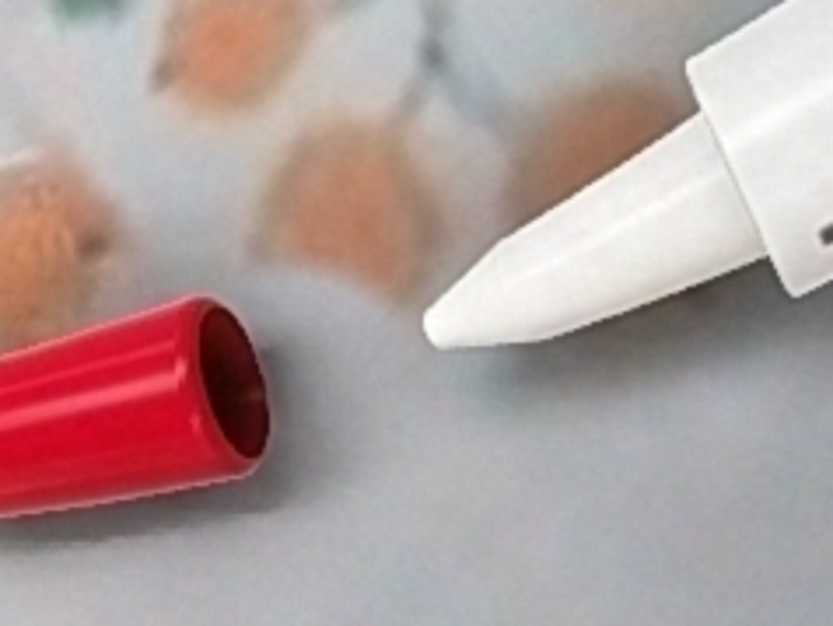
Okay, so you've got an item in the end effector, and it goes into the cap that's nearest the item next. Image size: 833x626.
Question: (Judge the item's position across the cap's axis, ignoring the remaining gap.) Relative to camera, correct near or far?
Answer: Far
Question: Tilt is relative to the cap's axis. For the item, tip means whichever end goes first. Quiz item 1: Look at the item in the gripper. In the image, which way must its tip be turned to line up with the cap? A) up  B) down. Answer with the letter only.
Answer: A
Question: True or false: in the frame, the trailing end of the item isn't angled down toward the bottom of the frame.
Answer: True
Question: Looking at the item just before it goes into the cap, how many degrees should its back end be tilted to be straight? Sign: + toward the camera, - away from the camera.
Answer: -15°
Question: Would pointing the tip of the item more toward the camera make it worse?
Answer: No
